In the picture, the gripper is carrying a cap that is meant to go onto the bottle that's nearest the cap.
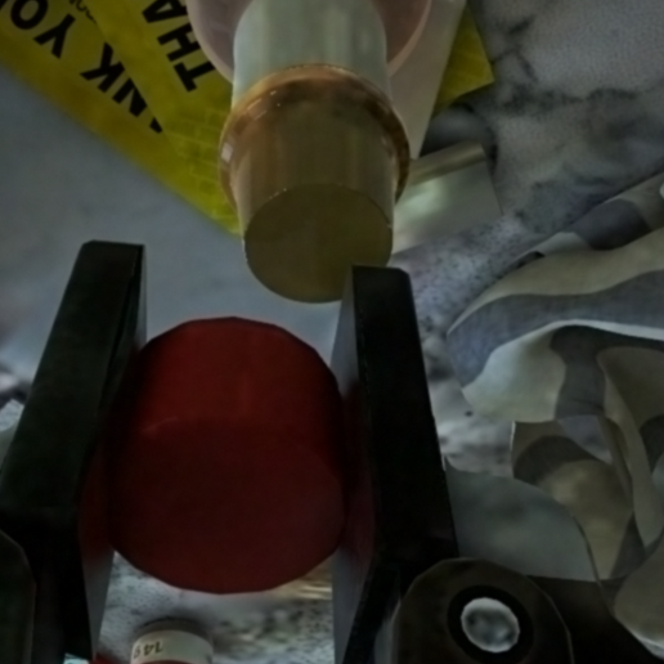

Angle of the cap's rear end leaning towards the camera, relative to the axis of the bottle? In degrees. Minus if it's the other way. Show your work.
Leading end at (230, 407)
10 mm back along its center line: (224, 477)
If it were straight, that would be at (225, 482)
The difference has a component of 5.5 px towards the camera
At about 6.75 px/mm, that's 5.5 / 6.75 = 0.8 mm
Its rear end leans asin(0.8 / 10) = 5° that way, so its leading end points away from the camera
Final answer: +5

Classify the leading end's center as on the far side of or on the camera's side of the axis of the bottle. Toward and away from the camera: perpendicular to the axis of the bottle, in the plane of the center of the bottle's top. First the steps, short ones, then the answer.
Leading end at (230, 407), bottle at (317, 246)
Gap along the axis ≈ 22.1 mm
Pushed straight on, it lands at (238, 277)
Its miss has a component of 31.7 px away from the camera
Scale that way ≈ 6.51 px/mm
Offset = 31.7 / 6.51 = 4.9 mm
Final answer: far side
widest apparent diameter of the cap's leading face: 222 px
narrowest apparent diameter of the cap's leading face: 170 px
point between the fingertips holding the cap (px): (241, 315)
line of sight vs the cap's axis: 42 degrees
